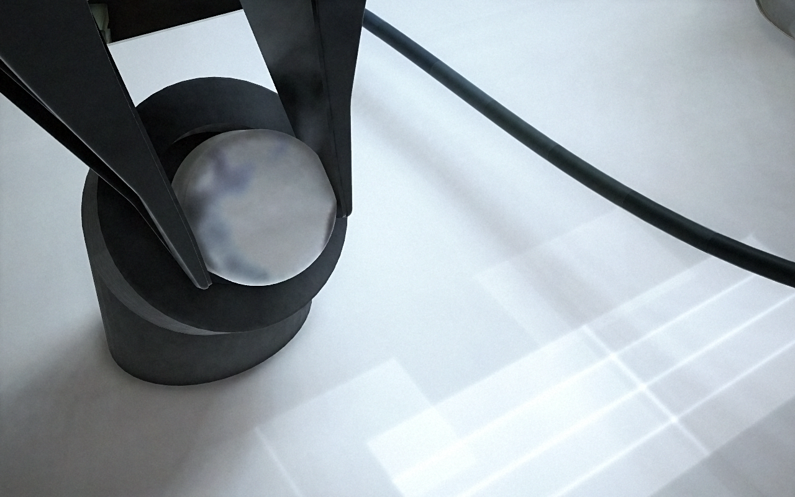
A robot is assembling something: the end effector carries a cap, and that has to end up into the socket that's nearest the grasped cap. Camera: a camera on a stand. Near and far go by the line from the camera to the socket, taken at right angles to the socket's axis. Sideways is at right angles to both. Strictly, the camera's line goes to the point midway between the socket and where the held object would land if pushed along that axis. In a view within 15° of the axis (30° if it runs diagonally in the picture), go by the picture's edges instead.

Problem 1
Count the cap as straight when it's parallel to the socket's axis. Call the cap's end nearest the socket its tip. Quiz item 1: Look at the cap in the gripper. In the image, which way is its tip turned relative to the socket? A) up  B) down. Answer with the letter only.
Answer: A
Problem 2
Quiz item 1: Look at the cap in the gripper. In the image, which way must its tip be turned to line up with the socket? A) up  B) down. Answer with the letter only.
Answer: B
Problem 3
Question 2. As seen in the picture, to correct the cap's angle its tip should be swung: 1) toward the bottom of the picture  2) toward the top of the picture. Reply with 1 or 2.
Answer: 1
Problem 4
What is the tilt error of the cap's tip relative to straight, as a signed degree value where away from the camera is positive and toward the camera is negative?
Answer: +8°
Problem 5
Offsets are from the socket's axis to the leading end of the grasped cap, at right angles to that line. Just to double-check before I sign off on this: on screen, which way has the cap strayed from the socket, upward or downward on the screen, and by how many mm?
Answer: Downward, 2.1 mm
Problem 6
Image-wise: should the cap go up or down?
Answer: Up
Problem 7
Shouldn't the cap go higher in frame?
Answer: Yes
